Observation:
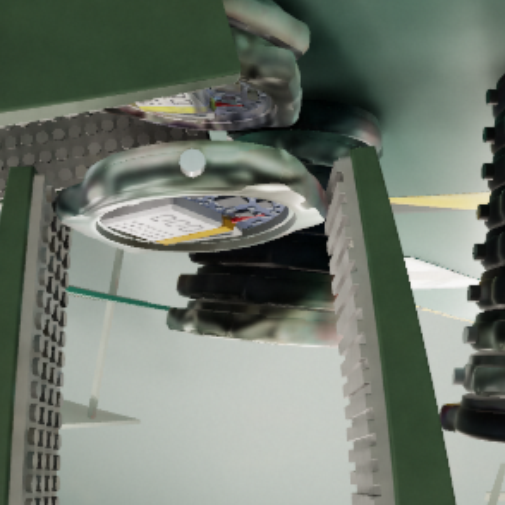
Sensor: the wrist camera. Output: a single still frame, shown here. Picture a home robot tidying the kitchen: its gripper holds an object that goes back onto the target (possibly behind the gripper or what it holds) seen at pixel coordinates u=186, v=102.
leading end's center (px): [194, 181]
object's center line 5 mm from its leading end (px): [195, 205]
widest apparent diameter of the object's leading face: 223 px
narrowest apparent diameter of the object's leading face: 77 px
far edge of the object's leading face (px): [190, 213]
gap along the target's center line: 17.3 mm
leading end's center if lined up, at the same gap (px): [174, 183]
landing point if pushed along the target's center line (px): [205, 98]
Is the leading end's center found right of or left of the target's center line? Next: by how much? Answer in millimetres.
3.8 mm right
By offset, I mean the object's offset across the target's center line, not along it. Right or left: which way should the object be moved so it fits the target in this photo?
left
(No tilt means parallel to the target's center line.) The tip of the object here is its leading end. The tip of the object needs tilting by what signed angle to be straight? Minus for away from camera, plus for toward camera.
+9°
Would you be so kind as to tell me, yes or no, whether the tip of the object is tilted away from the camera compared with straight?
Yes
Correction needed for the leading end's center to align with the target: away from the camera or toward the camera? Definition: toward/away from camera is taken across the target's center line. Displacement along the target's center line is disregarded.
away
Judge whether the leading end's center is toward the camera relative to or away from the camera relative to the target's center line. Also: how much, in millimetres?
4.5 mm toward
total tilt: 13°
